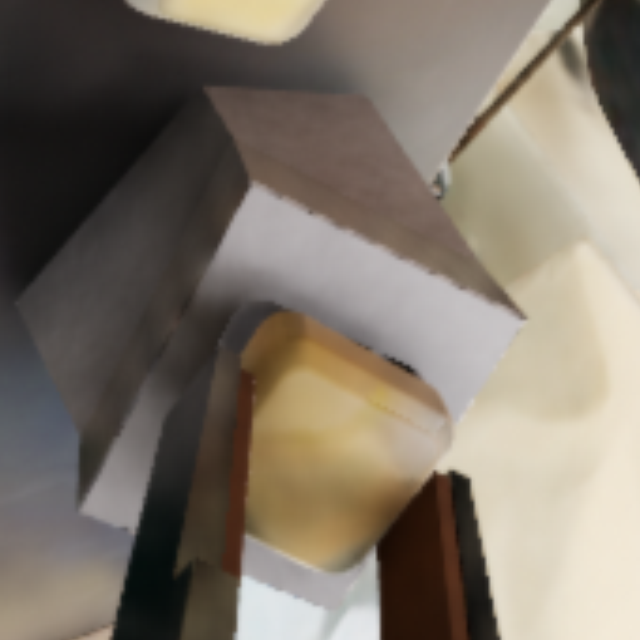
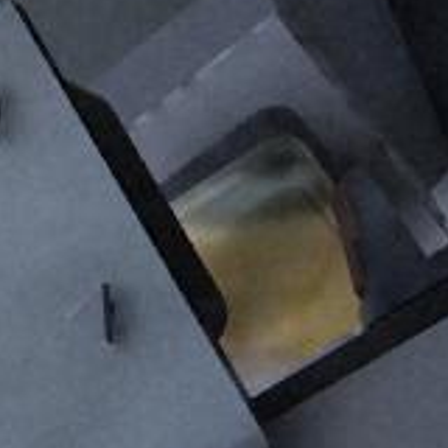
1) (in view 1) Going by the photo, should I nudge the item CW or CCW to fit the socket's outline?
Nudge it 4° CCW.
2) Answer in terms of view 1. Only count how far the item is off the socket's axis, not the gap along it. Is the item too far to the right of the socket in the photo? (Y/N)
Y
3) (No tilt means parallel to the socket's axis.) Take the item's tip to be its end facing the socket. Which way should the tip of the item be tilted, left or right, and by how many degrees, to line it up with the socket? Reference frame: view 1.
Left, 2 degrees
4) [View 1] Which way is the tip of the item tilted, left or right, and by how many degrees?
Right, 2 degrees
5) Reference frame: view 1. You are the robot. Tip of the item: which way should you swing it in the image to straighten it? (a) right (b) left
b
